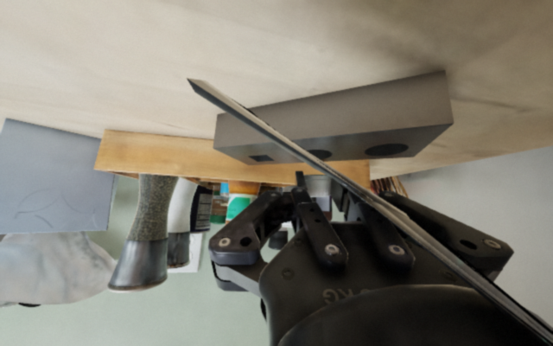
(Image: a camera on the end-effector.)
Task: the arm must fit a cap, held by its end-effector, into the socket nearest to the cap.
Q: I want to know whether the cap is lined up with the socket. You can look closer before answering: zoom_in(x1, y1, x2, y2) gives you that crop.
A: zoom_in(260, 130, 360, 230)
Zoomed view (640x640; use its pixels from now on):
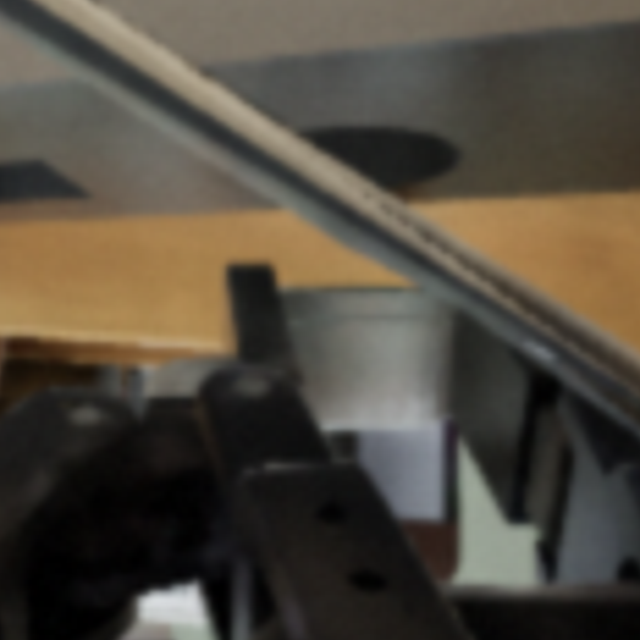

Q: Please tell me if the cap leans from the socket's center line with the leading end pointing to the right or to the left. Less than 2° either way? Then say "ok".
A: ok

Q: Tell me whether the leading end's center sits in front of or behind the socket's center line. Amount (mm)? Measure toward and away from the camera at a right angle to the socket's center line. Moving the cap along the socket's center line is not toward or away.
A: Can't tell exactly from this view: somewhere between 2.0 mm in front and 9.0 mm behind. I'd look again from closer, or from another side.

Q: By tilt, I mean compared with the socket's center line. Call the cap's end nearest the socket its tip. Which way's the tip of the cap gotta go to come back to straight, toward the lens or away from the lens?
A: Away

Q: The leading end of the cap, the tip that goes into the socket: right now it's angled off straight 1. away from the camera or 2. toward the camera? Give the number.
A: 2

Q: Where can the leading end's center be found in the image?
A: (353, 289)

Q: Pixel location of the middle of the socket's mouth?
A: (353, 161)

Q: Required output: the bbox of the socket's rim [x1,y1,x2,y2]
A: [248, 126, 461, 190]

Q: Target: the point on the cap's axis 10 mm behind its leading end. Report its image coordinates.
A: (352, 354)

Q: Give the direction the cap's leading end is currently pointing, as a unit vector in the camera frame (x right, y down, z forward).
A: [0.01, -1.00, -0.03]

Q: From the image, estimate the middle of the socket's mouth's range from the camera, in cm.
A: 17.1 cm

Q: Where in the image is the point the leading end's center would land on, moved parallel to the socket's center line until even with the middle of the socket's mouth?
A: (354, 171)
